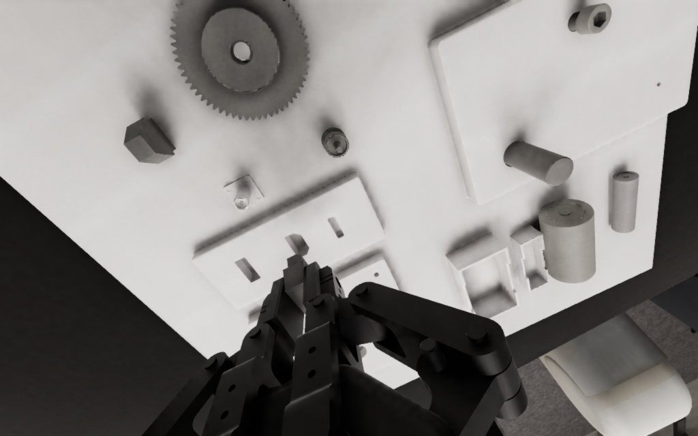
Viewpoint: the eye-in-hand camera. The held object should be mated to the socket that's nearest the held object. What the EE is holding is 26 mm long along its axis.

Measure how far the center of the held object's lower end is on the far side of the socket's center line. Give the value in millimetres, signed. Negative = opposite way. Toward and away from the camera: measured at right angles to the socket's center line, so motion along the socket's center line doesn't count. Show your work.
Leading end at (300, 264), socket at (298, 245)
Gap along the axis ≈ 24.7 mm
Pushed straight in, it lands at (298, 242)
Its miss has a component of 2.2 px closer to the camera
Scale that way ≈ 1.31 px/mm
Offset = 2.2 / 1.31 = 1.7 mm
So: -1.7

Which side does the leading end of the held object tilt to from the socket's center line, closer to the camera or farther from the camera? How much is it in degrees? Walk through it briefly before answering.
If it were straight, the held object would be seen about 35° from end-on
It's seen about 41° from end-on
Its tail end leans 41 - 35 = 6° farther from the camera, so its leading end points closer to the camera
So: 6° closer

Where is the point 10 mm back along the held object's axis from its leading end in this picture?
(302, 276)

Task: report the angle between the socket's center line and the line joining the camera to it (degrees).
32

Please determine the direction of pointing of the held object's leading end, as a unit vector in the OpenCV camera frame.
[-0.24, -0.54, 0.81]
